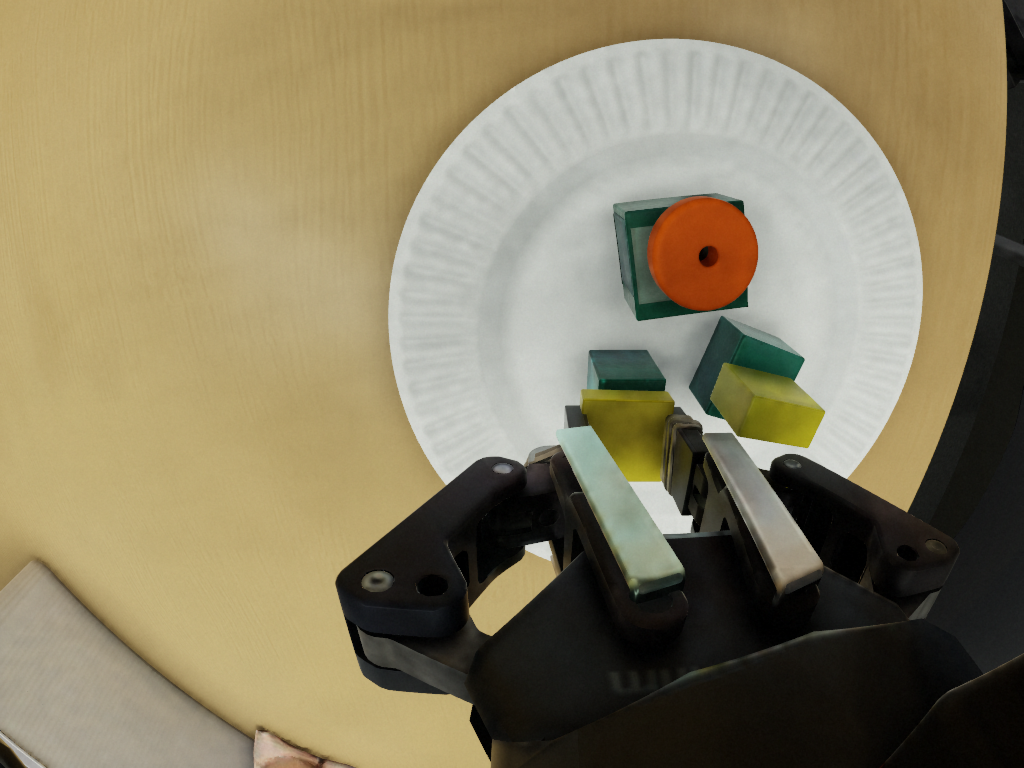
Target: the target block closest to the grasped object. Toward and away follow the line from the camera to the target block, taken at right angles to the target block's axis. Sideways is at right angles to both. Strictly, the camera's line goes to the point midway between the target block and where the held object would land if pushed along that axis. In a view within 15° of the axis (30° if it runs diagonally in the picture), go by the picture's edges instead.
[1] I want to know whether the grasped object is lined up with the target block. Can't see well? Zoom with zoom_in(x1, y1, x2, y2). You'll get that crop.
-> zoom_in(540, 350, 710, 520)
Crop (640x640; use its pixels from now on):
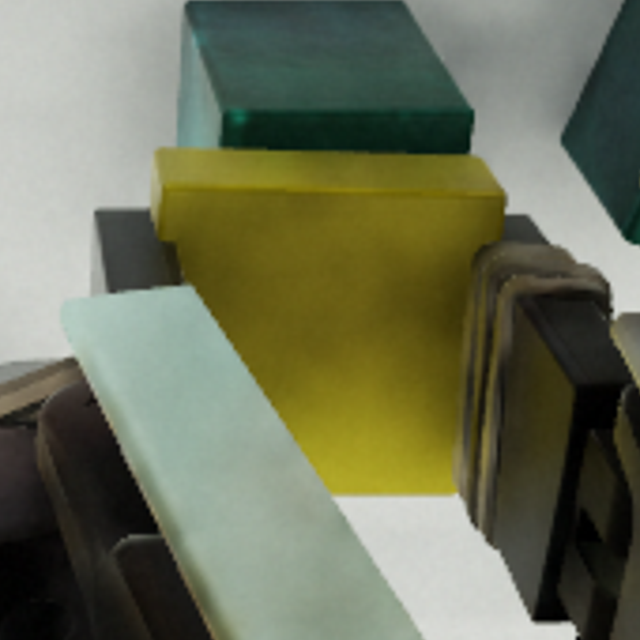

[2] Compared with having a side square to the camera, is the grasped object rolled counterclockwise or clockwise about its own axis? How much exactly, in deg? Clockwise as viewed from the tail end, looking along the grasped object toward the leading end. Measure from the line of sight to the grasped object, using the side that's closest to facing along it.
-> Clockwise, 23.6°

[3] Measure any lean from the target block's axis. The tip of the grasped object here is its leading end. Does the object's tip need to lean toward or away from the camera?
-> It needs to lean toward the camera.

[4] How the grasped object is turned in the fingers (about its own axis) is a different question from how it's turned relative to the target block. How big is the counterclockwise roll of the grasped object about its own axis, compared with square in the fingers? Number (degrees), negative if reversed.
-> -0.9

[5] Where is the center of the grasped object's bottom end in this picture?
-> (304, 303)

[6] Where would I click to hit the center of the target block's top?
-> (335, 279)

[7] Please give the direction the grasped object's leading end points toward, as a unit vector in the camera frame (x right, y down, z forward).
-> [0.04, -0.36, 0.93]

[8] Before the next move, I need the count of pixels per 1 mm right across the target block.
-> 10.4

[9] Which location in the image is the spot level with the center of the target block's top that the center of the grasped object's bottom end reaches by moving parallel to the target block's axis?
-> (299, 288)

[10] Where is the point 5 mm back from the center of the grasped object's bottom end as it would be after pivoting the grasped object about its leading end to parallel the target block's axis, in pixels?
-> (314, 331)

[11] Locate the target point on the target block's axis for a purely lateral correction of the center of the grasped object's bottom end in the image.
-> (341, 294)
